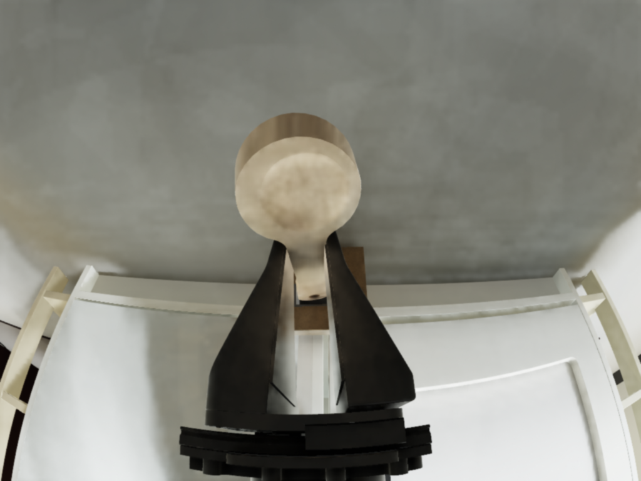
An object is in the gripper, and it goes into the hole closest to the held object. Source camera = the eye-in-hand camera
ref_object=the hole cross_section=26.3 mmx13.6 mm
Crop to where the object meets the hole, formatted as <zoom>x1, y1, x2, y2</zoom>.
<zoom>270, 240, 370, 340</zoom>
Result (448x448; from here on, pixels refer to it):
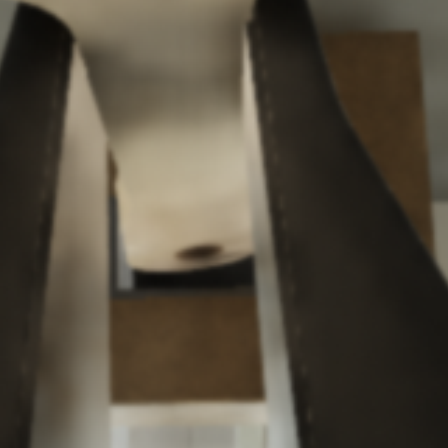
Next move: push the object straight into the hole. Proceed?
Not yet. Roll the object 8 degrees clockwise, as seen from its rear end. Then slide it straight in.
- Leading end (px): [197, 242]
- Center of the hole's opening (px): [202, 244]
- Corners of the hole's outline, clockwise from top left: [117, 203], [286, 200], [289, 285], [117, 289]
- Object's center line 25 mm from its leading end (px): [190, 198]
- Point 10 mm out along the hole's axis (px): [200, 229]
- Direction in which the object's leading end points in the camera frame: [0.02, 0.41, 0.91]
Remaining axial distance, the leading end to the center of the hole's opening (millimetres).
Can't tell exactly when looking along the axis: probably 0 to 13 mm. A look from the side would settle it.
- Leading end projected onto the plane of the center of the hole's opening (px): [198, 249]
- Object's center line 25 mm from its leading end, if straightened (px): [192, 200]
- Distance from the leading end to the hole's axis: 1.0 mm
